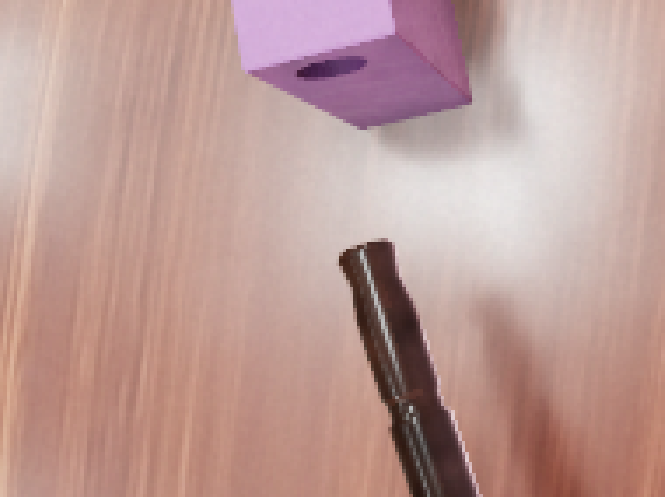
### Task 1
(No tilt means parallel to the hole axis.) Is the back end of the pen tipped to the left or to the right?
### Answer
right
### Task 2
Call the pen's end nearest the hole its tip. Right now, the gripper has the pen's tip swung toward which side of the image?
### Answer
Left
